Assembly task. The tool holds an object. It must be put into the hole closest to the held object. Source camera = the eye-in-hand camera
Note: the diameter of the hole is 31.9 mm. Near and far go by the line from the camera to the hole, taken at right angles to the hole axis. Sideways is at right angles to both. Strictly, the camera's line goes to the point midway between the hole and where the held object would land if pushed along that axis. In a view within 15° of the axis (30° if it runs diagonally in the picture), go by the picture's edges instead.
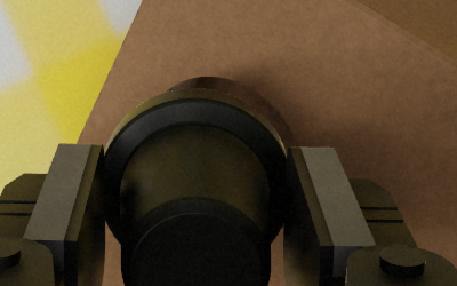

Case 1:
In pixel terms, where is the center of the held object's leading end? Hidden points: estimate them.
(194, 174)

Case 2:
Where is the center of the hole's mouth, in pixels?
(218, 160)

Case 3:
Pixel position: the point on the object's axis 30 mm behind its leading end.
(196, 261)

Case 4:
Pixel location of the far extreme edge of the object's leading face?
(131, 236)

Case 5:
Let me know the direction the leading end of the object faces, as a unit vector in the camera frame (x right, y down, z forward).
[0.05, -0.25, 0.97]

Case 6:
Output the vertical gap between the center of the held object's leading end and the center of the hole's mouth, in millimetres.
18.8 mm

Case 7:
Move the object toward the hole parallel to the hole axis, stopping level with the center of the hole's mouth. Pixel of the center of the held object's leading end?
(239, 140)

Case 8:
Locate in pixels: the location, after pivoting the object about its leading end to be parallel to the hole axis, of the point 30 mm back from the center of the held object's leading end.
(101, 246)

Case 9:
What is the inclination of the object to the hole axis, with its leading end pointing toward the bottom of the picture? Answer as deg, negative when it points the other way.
-18

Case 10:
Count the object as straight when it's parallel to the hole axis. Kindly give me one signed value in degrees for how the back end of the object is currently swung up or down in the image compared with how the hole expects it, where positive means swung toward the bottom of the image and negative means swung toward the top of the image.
+18°

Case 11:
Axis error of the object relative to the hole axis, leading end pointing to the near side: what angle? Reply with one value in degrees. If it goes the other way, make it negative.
-19

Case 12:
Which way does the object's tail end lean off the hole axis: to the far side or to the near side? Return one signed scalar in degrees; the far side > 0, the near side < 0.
-19

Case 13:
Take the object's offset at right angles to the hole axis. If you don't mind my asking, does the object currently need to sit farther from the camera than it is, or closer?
farther

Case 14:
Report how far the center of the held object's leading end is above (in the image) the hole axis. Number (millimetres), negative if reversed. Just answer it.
0.5

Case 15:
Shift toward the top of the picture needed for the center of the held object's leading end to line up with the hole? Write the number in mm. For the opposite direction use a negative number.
-0.5
